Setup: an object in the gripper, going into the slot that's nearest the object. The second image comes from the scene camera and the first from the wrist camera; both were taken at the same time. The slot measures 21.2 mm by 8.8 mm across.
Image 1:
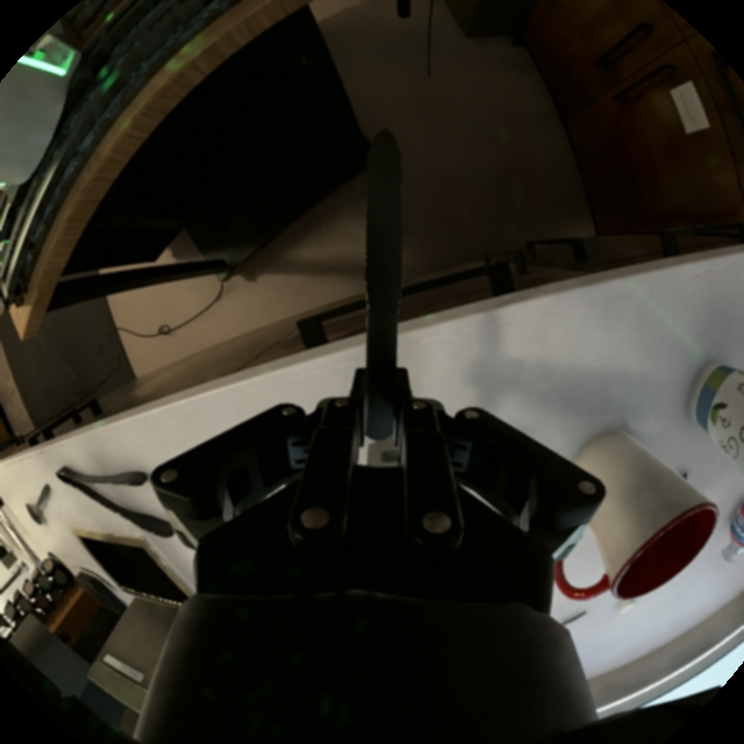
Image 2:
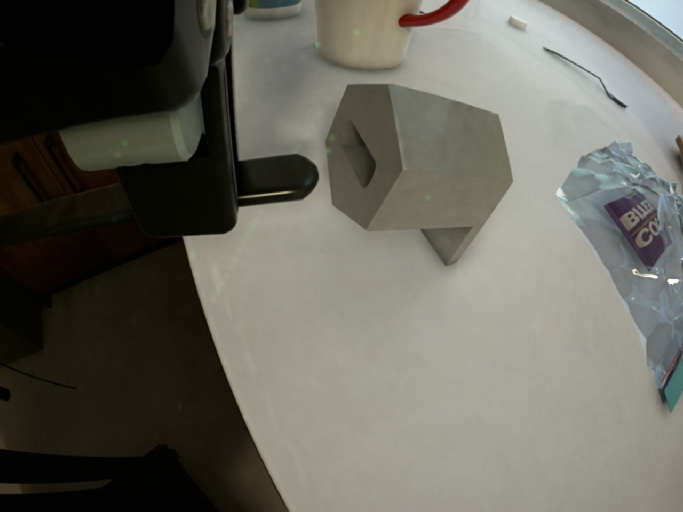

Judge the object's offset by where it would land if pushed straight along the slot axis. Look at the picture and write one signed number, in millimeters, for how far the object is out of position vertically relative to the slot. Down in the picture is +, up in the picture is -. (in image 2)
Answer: +6 mm
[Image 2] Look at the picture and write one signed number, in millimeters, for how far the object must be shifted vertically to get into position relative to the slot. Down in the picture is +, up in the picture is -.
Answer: -6 mm
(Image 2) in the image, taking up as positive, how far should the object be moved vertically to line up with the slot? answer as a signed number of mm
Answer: +6 mm
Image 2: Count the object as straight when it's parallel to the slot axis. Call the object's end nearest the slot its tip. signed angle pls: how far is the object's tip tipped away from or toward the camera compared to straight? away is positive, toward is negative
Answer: -19°
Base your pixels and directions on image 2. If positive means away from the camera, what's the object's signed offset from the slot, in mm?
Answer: -7 mm
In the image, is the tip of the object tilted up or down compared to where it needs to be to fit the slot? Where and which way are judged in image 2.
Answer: up
